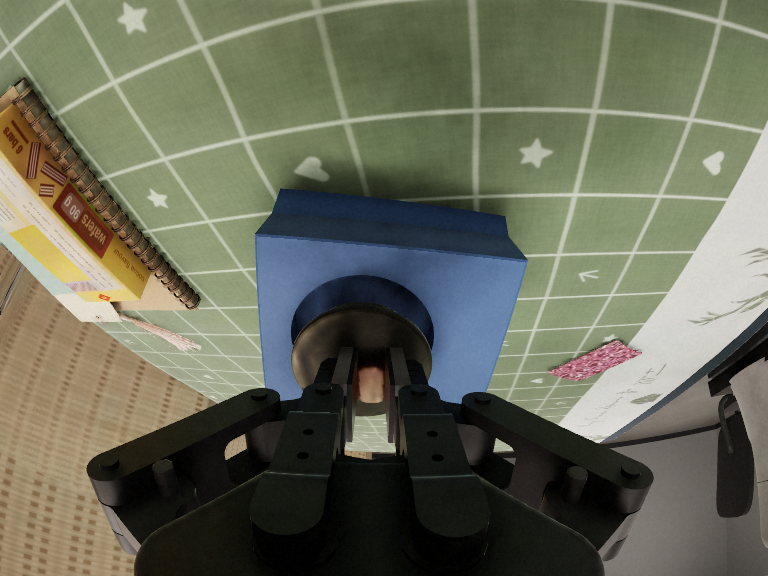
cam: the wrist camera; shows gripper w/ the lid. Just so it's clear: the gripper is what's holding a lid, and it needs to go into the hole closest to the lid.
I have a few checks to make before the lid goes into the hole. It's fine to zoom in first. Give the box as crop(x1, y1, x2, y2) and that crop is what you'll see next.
crop(200, 180, 490, 470)
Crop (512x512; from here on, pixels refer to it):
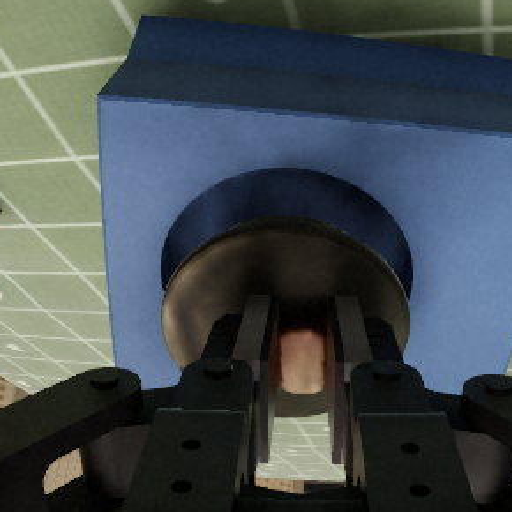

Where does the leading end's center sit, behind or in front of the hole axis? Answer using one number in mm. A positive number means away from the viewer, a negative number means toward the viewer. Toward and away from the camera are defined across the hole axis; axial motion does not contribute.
4.7

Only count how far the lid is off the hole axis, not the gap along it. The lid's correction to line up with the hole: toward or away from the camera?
Toward

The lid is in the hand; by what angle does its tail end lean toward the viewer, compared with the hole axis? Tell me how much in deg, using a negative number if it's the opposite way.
-0.2

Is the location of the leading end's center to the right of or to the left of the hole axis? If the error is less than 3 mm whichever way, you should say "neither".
neither

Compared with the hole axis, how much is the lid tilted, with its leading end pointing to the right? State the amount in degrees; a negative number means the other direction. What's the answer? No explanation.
-0.3
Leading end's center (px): (286, 297)
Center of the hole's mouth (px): (286, 282)
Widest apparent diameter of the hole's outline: 253 px
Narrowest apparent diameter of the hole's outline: 205 px
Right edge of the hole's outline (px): (411, 288)
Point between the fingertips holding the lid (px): (302, 347)
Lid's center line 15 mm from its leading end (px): (284, 336)
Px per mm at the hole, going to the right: 4.0
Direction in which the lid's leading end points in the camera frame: [-0.02, -0.48, 0.88]
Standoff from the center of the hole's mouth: 0.3 mm
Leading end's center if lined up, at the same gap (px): (286, 282)
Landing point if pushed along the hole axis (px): (286, 297)
